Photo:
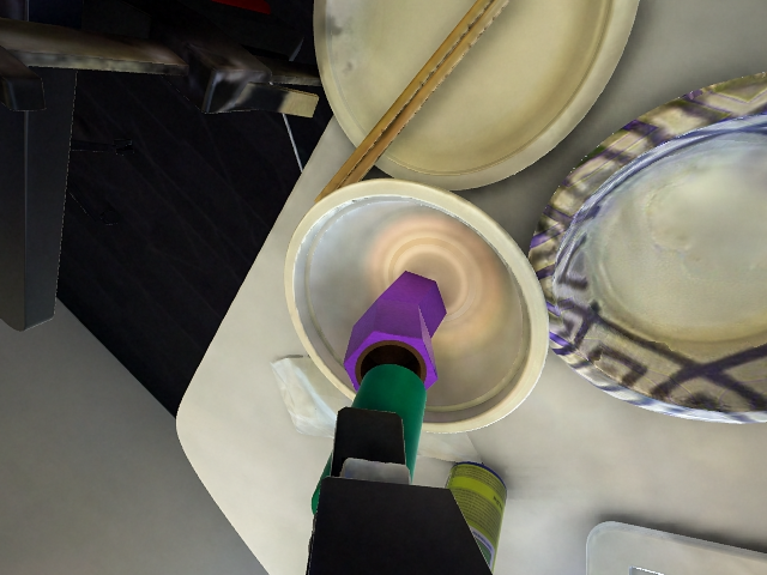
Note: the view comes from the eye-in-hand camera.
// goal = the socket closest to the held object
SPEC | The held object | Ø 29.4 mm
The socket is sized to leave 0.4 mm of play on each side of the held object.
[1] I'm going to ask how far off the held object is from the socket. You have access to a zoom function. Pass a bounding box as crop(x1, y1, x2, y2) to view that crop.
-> crop(330, 290, 480, 440)
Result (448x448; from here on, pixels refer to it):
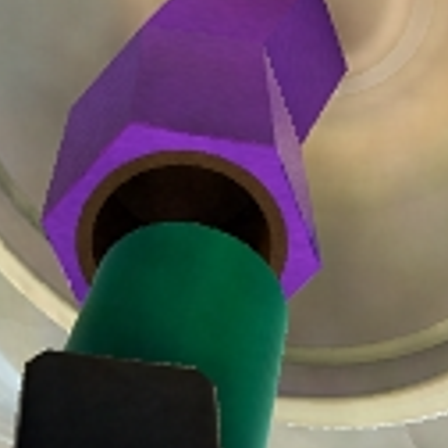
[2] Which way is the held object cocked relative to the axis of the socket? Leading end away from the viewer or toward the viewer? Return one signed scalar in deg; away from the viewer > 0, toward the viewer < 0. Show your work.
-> If it were straight, the held object would be seen about 35° from end-on
It's seen about 40° from end-on
Its tail end leans 40 - 35 = 5° away from the viewer, so its leading end points toward the viewer
Final answer: -5
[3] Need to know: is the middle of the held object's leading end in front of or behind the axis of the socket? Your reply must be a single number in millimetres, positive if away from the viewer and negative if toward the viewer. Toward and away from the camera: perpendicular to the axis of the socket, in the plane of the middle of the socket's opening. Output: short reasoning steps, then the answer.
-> Leading end at (190, 303), socket at (181, 245)
Gap along the axis ≈ 19.9 mm
Pushed straight in, it lands at (191, 232)
Its miss has a component of 13.5 px toward the viewer
Scale that way ≈ 5.27 px/mm
Offset = 13.5 / 5.27 = 2.6 mm
Final answer: -2.6
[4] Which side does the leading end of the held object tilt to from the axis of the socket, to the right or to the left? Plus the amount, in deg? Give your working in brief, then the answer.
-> Leading end at (190, 303)
10 mm back along its center line: (176, 349)
If it were straight, that would be at (189, 346)
The difference has a component of 12.3 px to the left
At about 7.09 px/mm, that's 12.3 / 7.09 = 1.7 mm
Its tail end leans asin(1.7 / 10) = 10° that way, so its leading end points to the right
Final answer: Right, 10 degrees
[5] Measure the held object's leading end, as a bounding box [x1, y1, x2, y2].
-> [95, 220, 288, 382]
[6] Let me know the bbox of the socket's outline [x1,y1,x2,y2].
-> [91, 164, 271, 322]
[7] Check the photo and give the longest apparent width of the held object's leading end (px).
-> 198 px
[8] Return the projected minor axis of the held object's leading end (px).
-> 155 px
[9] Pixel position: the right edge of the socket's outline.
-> (271, 249)
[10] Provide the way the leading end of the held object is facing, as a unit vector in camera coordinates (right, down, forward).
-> [0.21, -0.39, 0.90]
